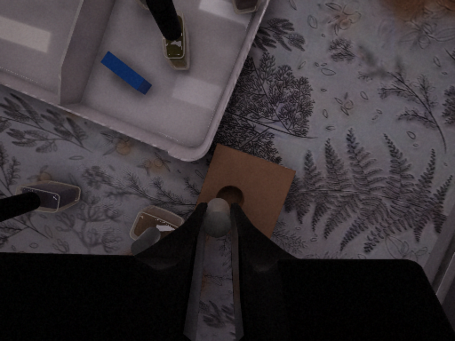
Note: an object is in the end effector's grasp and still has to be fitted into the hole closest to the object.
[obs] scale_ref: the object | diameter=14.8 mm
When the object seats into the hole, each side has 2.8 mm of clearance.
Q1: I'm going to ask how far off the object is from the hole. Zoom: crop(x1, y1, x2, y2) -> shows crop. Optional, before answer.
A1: crop(170, 160, 270, 260)
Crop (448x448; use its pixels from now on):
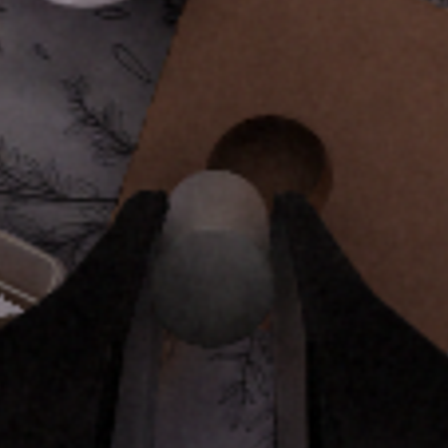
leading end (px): [215, 220]
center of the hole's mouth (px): [269, 178]
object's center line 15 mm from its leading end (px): [213, 253]
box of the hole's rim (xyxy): [205, 115, 332, 239]
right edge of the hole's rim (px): [332, 177]
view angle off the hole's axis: 14 degrees
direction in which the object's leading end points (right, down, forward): [-0.02, -0.12, 0.99]

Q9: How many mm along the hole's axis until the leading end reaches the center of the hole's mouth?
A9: Can't tell exactly when looking along the axis: probably 9 to 28 mm. A look from the side would help.
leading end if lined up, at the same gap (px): [275, 211]
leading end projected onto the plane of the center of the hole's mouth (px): [216, 186]

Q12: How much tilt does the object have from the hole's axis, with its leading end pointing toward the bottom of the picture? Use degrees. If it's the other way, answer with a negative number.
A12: 0

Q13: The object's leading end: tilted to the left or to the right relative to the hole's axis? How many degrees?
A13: 1 degree right

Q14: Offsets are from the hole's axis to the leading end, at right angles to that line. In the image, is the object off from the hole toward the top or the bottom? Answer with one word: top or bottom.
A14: bottom

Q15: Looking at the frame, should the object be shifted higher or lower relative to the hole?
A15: Higher
